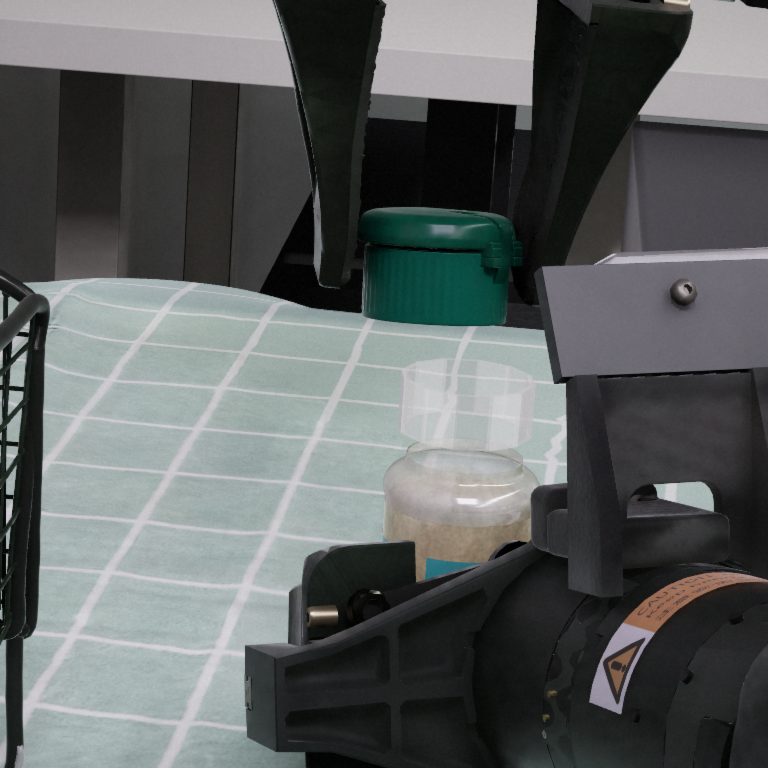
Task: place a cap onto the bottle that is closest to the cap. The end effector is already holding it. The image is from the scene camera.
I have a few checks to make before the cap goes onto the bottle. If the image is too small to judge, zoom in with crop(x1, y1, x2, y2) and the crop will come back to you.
crop(280, 90, 700, 510)
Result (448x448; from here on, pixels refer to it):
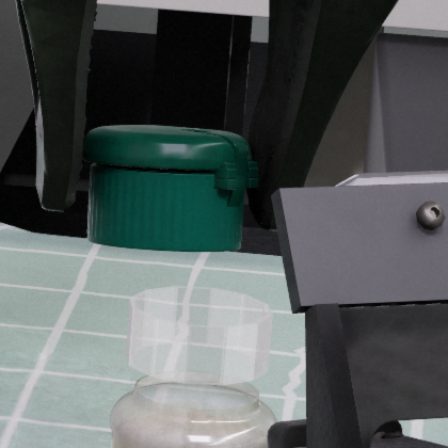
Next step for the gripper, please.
Swing the cap's upper end 10° toward the camera, pivoting on its leading end. Move the cap 8.9 mm right and 1.3 mm toward the camera. Then slide it straight on.
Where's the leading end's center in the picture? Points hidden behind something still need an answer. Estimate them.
[163, 245]
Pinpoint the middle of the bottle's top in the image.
[200, 306]
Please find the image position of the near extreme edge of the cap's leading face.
[162, 251]
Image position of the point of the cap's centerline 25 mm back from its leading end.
[169, 129]
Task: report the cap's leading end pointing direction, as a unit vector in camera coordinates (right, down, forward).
[-0.05, 0.99, 0.11]
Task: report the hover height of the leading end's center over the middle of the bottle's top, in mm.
12.8 mm
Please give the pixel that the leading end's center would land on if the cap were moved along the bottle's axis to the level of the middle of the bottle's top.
[159, 301]
